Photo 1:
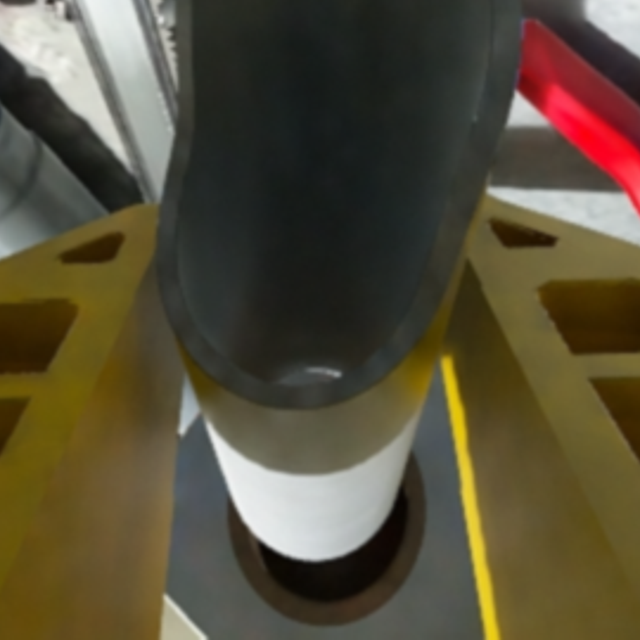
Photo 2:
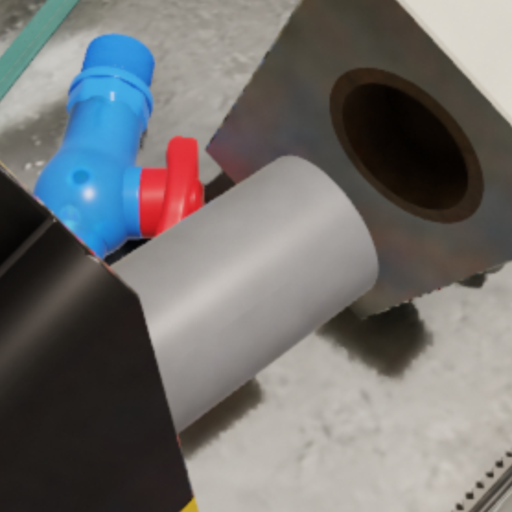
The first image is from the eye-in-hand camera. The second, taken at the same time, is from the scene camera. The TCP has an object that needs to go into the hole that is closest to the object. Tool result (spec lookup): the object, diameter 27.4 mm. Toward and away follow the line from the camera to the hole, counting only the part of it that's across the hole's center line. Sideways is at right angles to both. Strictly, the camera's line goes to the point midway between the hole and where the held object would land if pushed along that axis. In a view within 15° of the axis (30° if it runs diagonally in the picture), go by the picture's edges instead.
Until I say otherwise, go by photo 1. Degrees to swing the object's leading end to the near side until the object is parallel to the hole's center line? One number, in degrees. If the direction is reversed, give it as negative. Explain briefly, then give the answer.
Leading end at (313, 453)
50 mm back along its center line: (310, 340)
If it were straight, that would be at (259, 309)
The difference has a component of 47.6 px to the near side
At about 8.49 px/mm, that's 47.6 / 8.49 = 5.6 mm
Its rear end leans asin(5.6 / 50) = 6° that way, so its leading end points to the far side
Final answer: 6
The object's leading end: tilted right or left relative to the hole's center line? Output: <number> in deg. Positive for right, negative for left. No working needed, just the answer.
-5
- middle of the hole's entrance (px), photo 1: (325, 500)
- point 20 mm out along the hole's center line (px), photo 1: (310, 462)
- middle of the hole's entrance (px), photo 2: (402, 149)
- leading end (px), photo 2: (323, 224)
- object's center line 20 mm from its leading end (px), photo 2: (231, 287)
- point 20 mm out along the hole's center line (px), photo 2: (329, 217)
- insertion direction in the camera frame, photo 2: [0.68, -0.63, 0.37]
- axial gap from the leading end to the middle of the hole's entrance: 21.3 mm
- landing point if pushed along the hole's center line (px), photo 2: (399, 151)
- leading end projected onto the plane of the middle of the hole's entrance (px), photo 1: (328, 494)
